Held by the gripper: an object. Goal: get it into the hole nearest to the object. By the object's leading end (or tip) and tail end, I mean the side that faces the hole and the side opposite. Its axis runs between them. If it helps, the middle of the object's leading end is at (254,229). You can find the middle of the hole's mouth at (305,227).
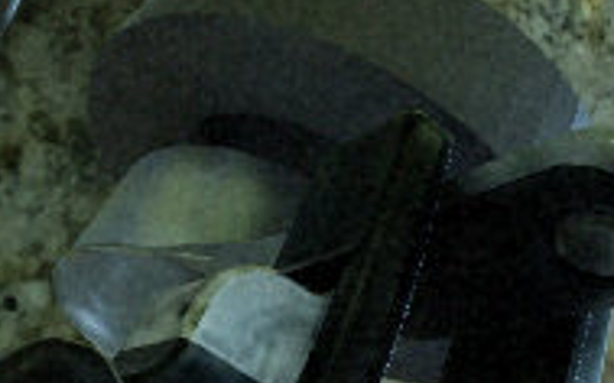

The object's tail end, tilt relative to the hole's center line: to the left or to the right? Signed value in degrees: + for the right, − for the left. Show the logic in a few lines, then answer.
Leading end at (254,229)
10 mm back along its center line: (234,272)
If it were straight, that would be at (228,269)
The difference has a component of 6.6 px to the right
At about 5.23 px/mm, that's 6.6 / 5.23 = 1.3 mm
Its tail end leans asin(1.3 / 10) = 7° that way, so its leading end points to the left
So: 7
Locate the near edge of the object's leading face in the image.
(291,164)
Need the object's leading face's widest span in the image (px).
271 px
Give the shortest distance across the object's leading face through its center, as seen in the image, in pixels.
132 px
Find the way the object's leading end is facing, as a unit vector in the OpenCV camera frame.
[0.32, -0.67, 0.67]
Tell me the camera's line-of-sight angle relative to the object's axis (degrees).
62°
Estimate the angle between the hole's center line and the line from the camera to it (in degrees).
61°
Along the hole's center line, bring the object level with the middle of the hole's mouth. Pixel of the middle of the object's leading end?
(269,206)
